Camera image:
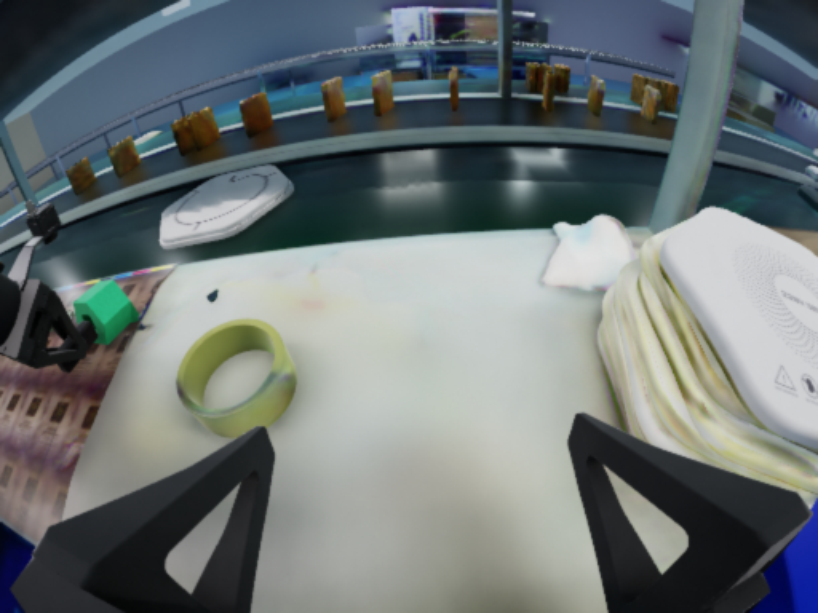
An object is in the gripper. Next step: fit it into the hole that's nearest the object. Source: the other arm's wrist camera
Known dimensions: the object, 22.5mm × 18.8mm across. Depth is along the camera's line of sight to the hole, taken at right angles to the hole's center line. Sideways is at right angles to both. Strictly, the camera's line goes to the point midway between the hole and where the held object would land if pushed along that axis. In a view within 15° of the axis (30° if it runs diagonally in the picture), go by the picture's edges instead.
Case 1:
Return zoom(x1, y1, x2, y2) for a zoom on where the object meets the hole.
zoom(10, 250, 170, 410)
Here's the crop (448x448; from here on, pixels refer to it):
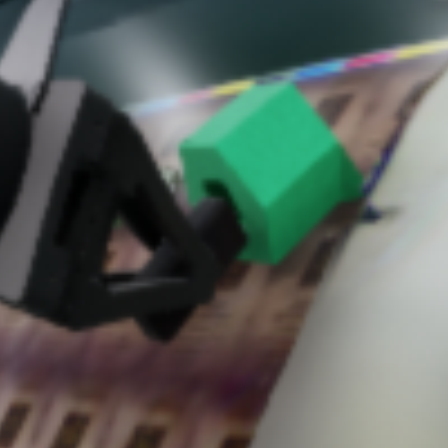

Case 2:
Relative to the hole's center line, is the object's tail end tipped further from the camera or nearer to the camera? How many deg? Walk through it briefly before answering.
If it were straight, the object would be seen about 65° from end-on
It's seen about 65° from end-on
Its tail end leans 65 - 65 = 0°
Final answer: 0 degrees

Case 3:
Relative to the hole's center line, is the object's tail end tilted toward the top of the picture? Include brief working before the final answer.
Leading end at (229, 216)
50 mm back along its center line: (153, 308)
If it were straight, that would be at (145, 298)
The difference has a component of 12.3 px toward the bottom of the picture
At about 2.76 px/mm, that's 12.3 / 2.76 = 4.5 mm
Its tail end leans asin(4.5 / 50) = 5° that way, so its leading end points toward the top of the picture
Final answer: No

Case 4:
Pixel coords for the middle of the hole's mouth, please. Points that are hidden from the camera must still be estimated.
(224, 206)

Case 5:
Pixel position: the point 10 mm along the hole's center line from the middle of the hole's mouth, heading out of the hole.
(208, 221)

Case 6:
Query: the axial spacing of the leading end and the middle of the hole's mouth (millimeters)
1.2 mm

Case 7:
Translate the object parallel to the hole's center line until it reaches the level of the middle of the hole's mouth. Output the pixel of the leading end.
(231, 214)

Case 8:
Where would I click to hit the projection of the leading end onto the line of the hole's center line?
(222, 207)
